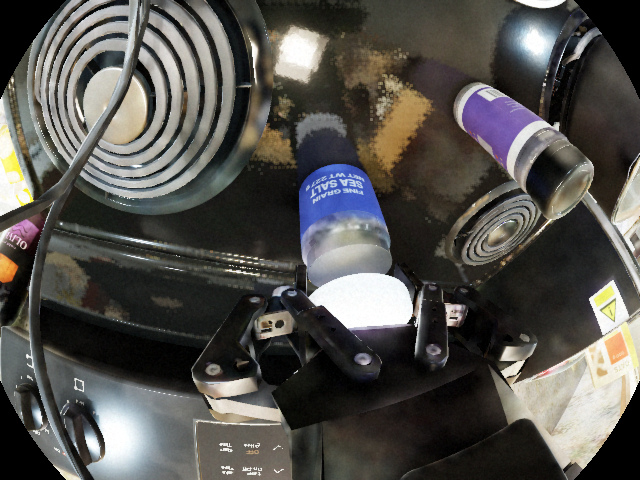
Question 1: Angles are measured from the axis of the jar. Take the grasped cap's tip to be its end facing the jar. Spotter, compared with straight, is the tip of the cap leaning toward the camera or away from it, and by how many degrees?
Away from the camera, 11°

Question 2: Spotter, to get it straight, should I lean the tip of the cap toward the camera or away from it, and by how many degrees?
Toward the camera, 11°
